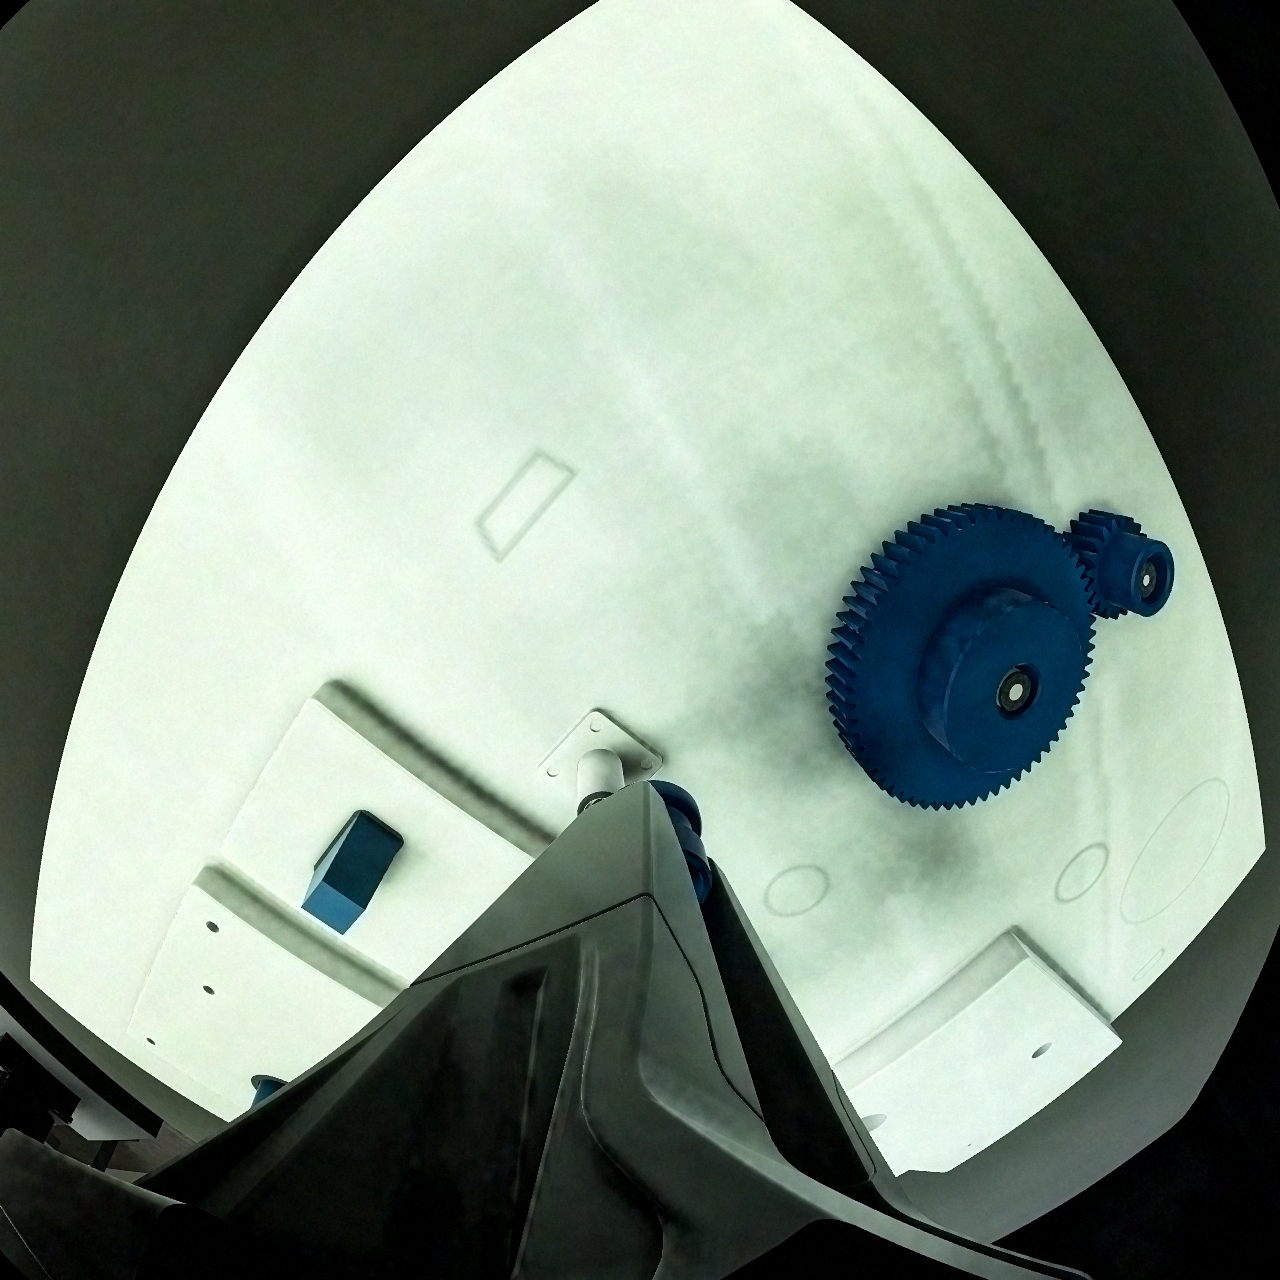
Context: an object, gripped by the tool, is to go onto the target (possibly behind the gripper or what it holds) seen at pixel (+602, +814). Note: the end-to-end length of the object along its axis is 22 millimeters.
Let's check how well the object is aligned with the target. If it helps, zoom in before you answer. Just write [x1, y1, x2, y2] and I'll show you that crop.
[530, 680, 760, 910]
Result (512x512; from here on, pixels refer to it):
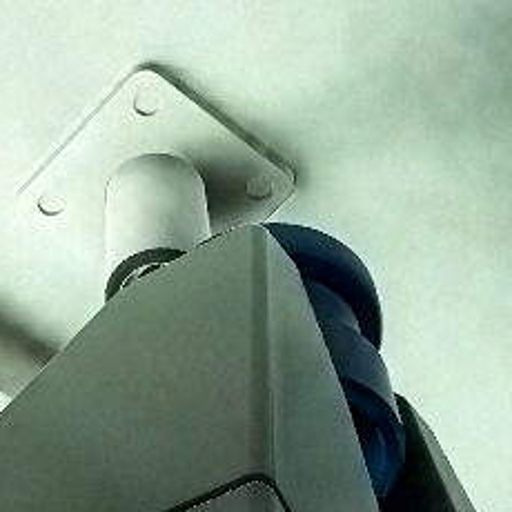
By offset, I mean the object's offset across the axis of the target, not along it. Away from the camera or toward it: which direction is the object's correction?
Away from the camera.
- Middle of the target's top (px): (162, 299)
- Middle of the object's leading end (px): (267, 311)
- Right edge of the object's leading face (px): (377, 298)
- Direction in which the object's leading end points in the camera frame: [-0.07, -0.32, 0.94]
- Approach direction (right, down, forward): [-0.09, -0.30, 0.95]
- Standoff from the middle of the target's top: 10 mm
